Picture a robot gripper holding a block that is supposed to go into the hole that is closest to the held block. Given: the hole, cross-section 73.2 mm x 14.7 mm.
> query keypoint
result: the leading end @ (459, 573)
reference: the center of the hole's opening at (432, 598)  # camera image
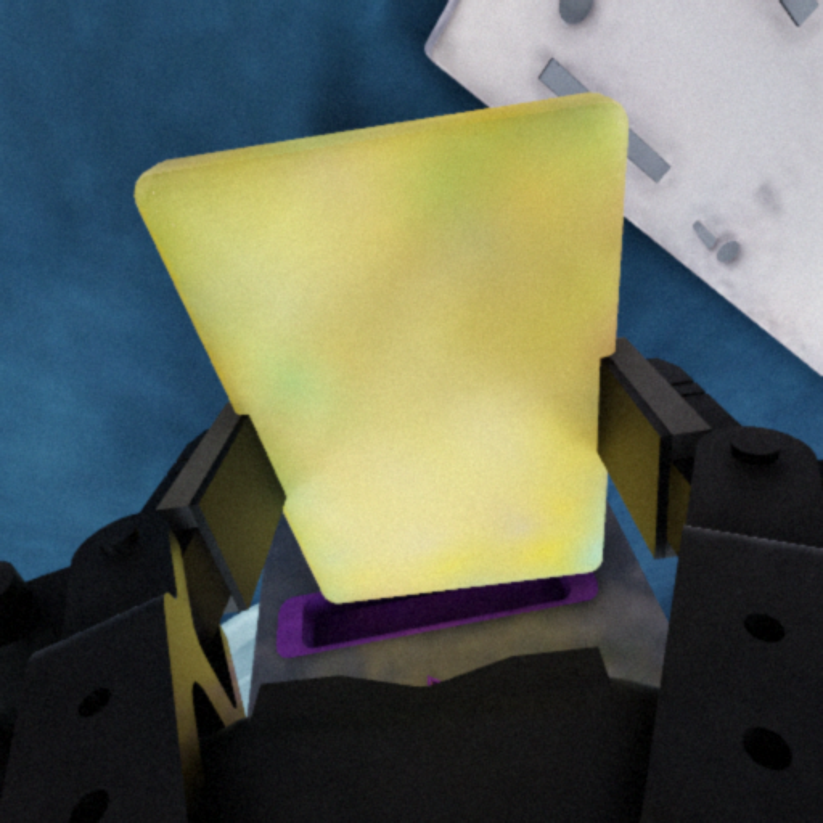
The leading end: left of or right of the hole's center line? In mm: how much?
Right, 8.4 mm

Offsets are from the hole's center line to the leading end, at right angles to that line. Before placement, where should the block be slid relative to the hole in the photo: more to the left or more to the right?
It should be slid more to the left.

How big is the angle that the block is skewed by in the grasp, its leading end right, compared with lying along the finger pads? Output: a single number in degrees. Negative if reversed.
0

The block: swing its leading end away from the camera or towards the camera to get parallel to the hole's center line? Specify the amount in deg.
Away, 5°

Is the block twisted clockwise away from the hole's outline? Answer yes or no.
Yes

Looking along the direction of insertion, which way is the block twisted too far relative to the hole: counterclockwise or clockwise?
clockwise

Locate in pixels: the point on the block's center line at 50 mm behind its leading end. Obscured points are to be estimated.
(429, 424)

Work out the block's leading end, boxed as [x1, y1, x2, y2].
[331, 542, 593, 606]

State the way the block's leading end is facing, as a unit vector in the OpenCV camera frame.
[0.17, 0.79, 0.59]

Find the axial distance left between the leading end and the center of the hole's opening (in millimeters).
10.1 mm

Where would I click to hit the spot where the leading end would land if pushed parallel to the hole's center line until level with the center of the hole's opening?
(463, 593)

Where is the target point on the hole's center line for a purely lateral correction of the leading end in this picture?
(427, 579)

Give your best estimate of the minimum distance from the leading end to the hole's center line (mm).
8.4 mm
